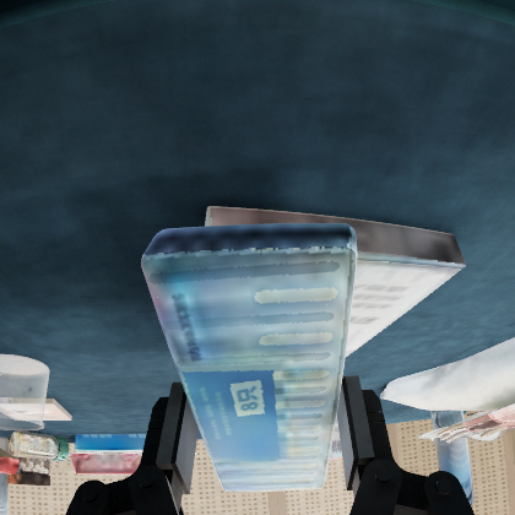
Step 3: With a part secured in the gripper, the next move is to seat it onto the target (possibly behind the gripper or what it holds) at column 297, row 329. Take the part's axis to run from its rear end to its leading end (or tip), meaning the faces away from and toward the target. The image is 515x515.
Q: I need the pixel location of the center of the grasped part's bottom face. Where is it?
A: (268, 387)
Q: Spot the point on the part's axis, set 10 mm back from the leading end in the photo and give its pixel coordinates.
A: (268, 409)
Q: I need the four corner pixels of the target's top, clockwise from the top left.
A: (213, 241), (468, 265), (334, 369), (186, 371)
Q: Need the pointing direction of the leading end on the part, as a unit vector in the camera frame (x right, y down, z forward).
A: [0.00, -0.74, 0.67]
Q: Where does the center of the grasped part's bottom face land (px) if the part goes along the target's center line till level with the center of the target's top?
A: (261, 312)
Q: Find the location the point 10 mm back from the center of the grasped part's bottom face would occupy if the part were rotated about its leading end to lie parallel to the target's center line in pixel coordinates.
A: (270, 412)
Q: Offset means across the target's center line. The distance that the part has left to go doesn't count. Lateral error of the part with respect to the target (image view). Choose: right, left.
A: Left
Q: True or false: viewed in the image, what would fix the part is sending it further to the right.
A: True
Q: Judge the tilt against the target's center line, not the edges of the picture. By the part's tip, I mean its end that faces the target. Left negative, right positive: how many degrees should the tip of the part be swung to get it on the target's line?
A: -2°
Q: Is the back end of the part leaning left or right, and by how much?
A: Left, 2°
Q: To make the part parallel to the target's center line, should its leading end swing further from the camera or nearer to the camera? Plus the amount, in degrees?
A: nearer, 24 deg
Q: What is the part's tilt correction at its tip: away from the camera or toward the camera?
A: The tip needs 24° toward the camera.
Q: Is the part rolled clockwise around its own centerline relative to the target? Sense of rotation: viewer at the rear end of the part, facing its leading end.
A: no
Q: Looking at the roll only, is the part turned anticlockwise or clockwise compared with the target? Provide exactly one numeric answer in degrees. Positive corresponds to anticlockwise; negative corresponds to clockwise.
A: 15
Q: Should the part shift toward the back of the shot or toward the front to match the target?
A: Toward the back
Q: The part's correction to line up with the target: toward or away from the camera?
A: Away
